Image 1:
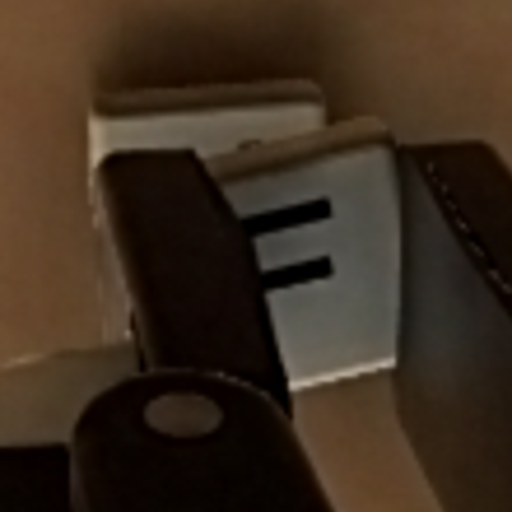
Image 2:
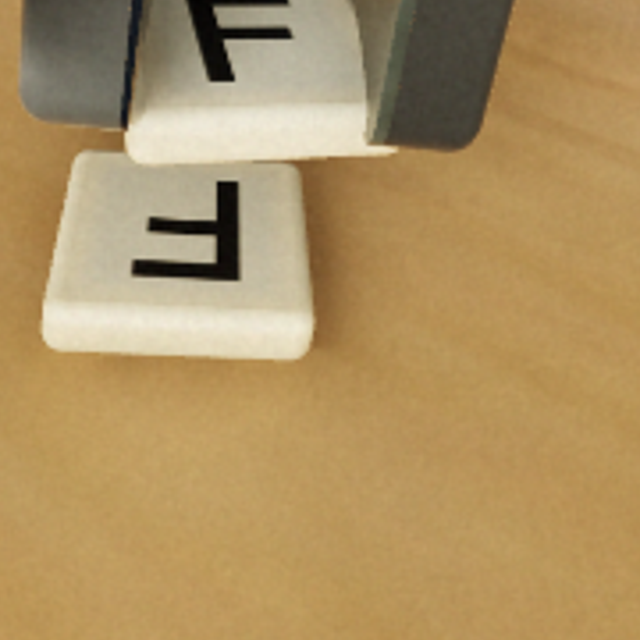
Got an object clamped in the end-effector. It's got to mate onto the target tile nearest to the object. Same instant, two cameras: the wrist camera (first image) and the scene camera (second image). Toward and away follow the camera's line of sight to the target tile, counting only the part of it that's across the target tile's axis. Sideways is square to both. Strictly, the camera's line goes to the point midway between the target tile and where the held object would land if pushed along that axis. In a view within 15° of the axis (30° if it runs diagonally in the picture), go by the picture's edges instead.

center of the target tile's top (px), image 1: (214, 211)
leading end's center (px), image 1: (282, 251)
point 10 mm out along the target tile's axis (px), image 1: (235, 263)
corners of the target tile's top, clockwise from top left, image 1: (90, 108), (329, 90), (334, 311), (101, 328)
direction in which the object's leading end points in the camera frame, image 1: [-0.03, -0.27, 0.96]
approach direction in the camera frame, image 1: [-0.02, -0.24, 0.97]
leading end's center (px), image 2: (245, 82)
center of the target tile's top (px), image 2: (186, 225)
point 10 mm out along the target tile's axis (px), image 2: (198, 116)
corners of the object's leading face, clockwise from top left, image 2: (103, 13), (335, 12), (408, 160), (126, 174)
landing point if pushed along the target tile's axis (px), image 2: (228, 213)
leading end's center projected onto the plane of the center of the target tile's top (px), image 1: (253, 188)
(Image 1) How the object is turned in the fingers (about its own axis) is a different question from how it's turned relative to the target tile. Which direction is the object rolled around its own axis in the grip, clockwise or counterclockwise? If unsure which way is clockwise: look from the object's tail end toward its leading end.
counterclockwise
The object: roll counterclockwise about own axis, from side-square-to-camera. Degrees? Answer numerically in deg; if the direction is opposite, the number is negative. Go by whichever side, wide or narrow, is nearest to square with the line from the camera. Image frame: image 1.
-10
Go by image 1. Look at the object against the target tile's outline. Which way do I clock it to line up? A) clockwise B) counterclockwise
A
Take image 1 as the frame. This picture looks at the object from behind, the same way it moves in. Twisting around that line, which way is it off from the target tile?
Counterclockwise.
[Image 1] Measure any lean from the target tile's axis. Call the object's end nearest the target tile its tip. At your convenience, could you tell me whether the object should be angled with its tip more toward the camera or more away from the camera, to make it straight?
Away
